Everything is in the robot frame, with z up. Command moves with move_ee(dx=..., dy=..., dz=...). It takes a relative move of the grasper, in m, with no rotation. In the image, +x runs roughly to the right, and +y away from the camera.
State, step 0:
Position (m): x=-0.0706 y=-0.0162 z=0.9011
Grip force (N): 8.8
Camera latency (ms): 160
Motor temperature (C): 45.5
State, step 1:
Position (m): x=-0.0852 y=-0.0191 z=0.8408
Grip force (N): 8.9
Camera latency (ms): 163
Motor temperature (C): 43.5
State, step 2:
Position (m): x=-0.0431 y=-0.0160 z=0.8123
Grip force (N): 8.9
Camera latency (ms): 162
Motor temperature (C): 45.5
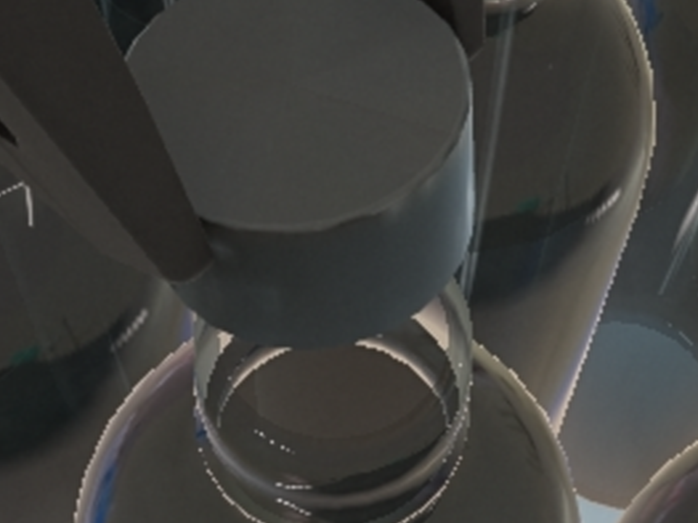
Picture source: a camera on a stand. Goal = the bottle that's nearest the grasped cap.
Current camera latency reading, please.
162 ms
